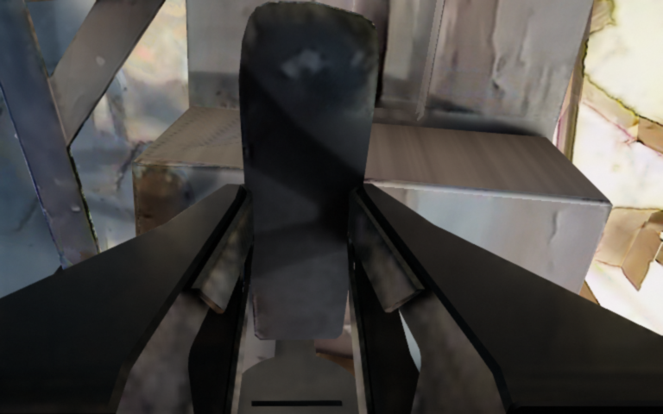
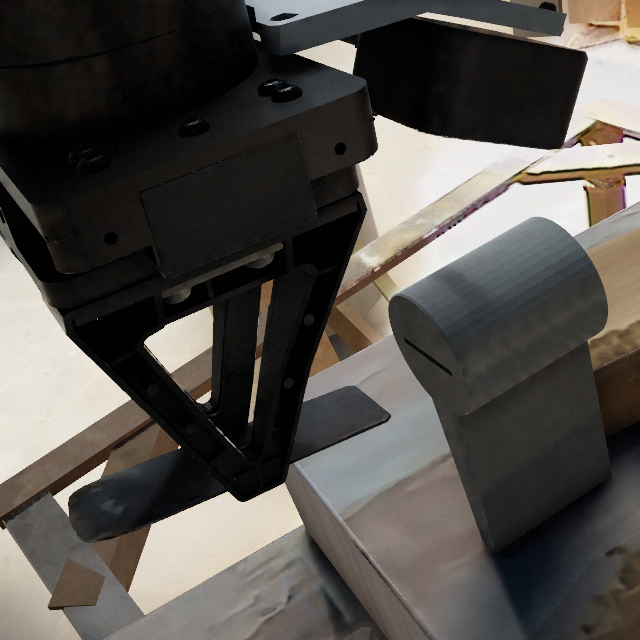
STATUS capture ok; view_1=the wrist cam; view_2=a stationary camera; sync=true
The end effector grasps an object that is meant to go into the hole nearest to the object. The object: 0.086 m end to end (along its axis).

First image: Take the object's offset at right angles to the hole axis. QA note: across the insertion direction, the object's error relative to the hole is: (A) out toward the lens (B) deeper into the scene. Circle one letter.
B
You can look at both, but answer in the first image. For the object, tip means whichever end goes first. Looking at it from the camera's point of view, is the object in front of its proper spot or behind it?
behind
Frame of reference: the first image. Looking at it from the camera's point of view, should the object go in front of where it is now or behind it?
front
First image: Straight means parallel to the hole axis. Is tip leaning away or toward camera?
away
